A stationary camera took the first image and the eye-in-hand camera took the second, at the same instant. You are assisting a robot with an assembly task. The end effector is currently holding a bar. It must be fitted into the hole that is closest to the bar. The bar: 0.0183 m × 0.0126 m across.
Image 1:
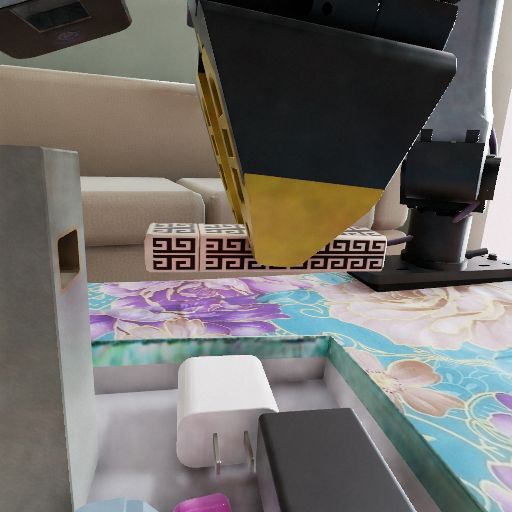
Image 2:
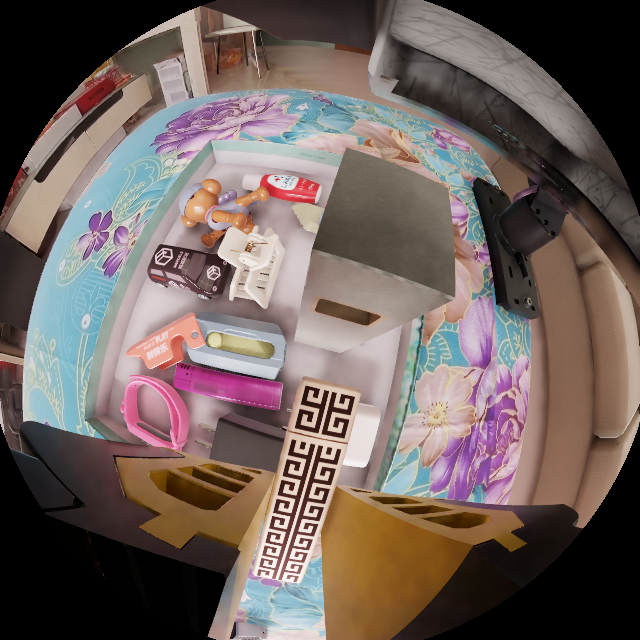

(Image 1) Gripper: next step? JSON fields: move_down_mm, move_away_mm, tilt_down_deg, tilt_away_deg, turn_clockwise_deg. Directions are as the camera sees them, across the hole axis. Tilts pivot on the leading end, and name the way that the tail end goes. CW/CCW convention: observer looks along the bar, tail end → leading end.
{"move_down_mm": 3.6, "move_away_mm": 1.4, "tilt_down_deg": 0, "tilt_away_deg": 0, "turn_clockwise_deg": 3}
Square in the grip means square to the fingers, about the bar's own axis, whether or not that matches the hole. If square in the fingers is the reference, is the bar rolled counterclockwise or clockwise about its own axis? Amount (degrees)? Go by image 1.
counterclockwise, 1 deg
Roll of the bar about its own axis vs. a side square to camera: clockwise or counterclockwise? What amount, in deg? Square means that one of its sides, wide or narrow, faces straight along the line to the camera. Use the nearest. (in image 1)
counterclockwise, 15 deg
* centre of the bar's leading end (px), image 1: [146, 246]
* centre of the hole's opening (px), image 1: [69, 257]
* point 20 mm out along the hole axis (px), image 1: [135, 257]
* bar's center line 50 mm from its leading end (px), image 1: [294, 247]
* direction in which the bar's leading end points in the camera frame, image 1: [-0.98, 0.00, -0.19]
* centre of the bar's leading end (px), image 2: [330, 382]
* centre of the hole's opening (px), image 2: [346, 313]
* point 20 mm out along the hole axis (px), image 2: [332, 370]
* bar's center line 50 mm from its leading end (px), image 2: [293, 518]
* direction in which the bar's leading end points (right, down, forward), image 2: [0.24, -0.94, 0.25]
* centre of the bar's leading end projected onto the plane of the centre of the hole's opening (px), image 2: [347, 310]
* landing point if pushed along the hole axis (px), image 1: [68, 246]
